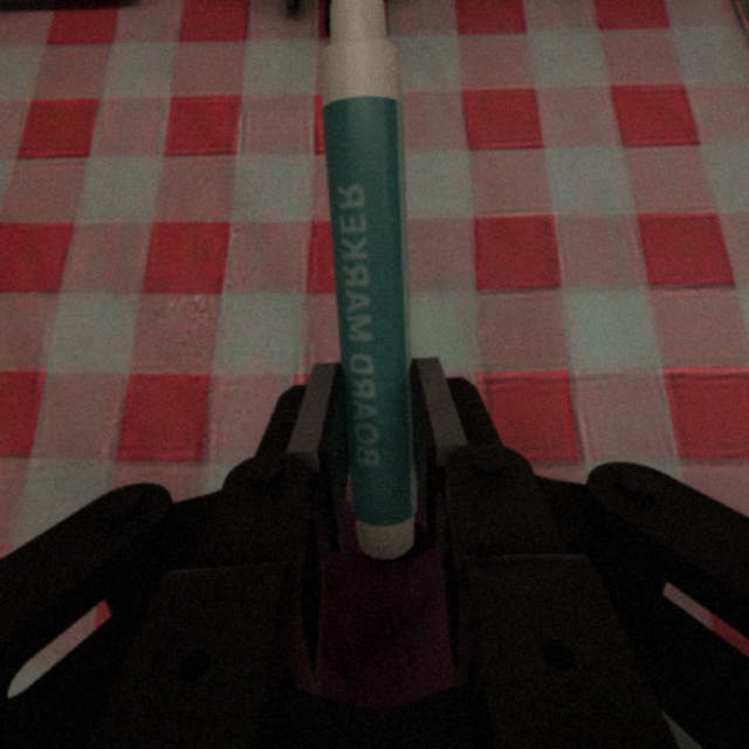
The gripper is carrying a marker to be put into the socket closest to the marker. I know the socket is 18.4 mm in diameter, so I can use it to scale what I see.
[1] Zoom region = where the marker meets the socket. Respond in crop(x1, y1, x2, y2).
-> crop(160, 280, 510, 630)
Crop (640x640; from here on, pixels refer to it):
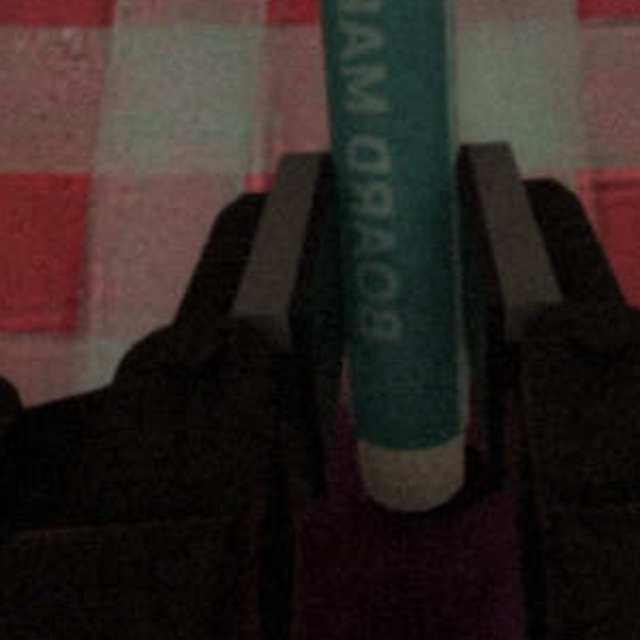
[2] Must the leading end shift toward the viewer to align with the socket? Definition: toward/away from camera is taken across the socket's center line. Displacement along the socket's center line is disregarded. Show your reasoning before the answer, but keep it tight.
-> Leading end at [413, 482], socket at [432, 474]
Gap along the axis ≈ 2.0 mm
Pushed straight in, it lands at [413, 496]
Its miss has a component of 20.6 px toward the viewer
Scale that way ≈ 4.24 px/mm
Offset = 20.6 / 4.24 = 4.9 mm
So: No
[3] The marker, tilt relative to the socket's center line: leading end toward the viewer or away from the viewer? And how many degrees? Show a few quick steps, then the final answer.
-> Leading end at [413, 482]
50 mm back along its center line: [393, 119]
If it were straight, that would be at [394, 117]
The difference has a component of 1.4 px toward the viewer
At about 1.36 px/mm, that's 1.4 / 1.36 = 1.0 mm
Its rear end leans asin(1.0 / 50) = 1° that way, so its leading end points away from the viewer
So: Away, 1°
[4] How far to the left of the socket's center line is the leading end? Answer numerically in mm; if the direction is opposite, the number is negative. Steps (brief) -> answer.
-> Leading end at [413, 482], socket at [432, 474]
Gap along the axis ≈ 2.0 mm
Pushed straight in, it lands at [413, 496]
Its miss has a component of 19.8 px to the left
Scale that way ≈ 7.23 px/mm
Offset = 19.8 / 7.23 = 2.7 mm
So: 2.7
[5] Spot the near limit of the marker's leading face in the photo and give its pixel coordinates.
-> [414, 515]
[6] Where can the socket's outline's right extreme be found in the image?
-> [498, 472]
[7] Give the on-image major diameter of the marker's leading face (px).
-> 103 px
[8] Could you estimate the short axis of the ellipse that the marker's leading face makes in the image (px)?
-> 62 px
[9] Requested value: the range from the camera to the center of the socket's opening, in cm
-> 12.7 cm
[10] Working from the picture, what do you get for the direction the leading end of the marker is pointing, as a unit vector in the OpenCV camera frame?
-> [0.05, 0.97, 0.25]
